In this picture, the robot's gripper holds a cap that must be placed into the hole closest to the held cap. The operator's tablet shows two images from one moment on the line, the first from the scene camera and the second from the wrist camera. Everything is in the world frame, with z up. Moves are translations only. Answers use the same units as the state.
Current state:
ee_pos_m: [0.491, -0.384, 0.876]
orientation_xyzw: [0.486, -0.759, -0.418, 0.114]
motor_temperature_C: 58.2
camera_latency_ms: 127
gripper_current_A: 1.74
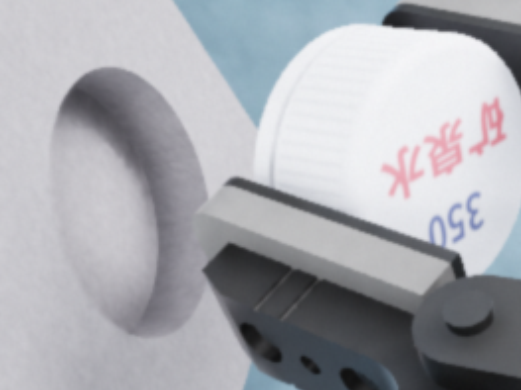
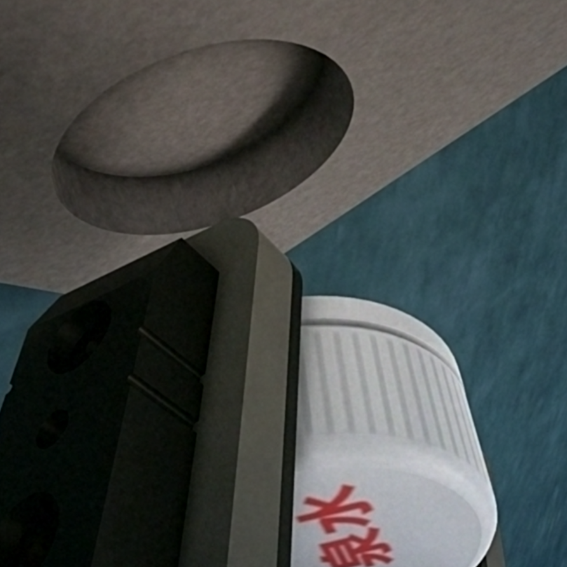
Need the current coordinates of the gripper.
[0.491, -0.384, 0.876]

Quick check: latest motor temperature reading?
58.2 C

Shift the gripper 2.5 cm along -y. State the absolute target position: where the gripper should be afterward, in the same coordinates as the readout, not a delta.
[0.491, -0.409, 0.876]
